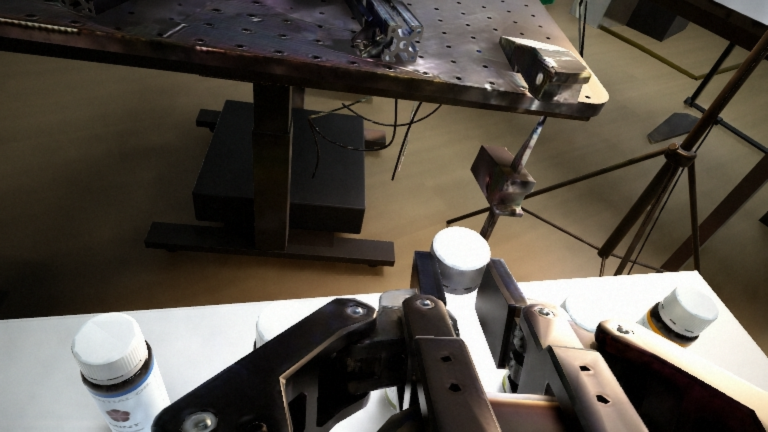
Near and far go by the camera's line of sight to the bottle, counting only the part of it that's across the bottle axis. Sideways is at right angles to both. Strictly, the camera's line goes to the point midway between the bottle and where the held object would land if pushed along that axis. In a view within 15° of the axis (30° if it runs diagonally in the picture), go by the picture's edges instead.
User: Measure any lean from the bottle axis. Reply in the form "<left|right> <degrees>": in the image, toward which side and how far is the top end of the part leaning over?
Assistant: left 4
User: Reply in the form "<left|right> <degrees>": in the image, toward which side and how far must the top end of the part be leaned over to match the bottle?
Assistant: right 4
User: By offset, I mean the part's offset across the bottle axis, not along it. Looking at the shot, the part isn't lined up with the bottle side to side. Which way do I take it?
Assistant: Right
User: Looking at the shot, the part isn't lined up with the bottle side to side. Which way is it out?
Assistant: Left
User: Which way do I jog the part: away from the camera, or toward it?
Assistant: away
